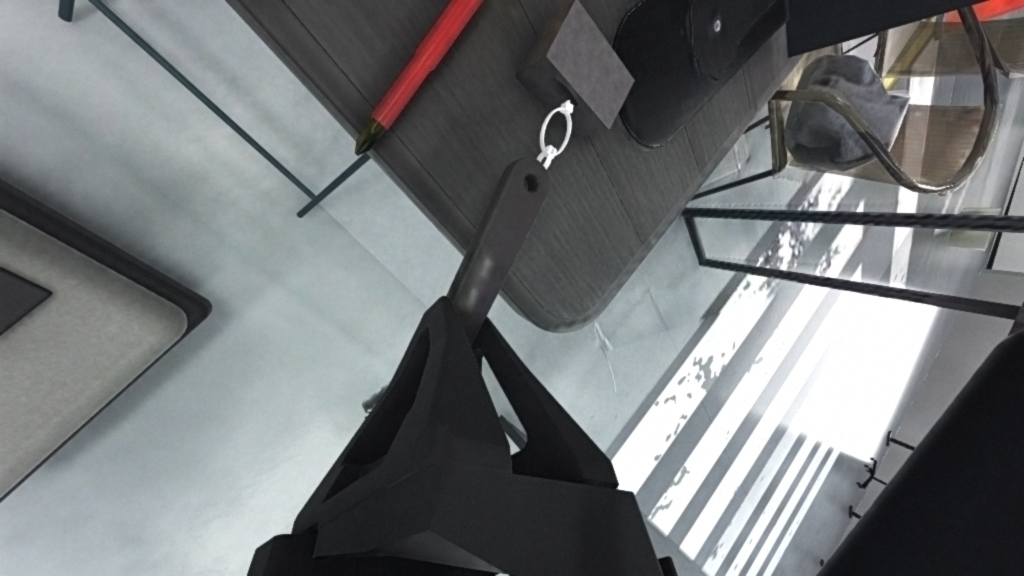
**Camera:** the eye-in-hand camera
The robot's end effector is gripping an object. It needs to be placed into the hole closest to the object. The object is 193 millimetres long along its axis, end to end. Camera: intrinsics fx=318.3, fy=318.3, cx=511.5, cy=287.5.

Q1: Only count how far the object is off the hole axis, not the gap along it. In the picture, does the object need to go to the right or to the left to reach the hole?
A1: It needs to go to the left.
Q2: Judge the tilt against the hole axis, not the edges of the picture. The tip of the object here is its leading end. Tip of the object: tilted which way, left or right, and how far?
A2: 2° to the left
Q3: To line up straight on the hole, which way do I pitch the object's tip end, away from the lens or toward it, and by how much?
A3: Toward the lens, 5°
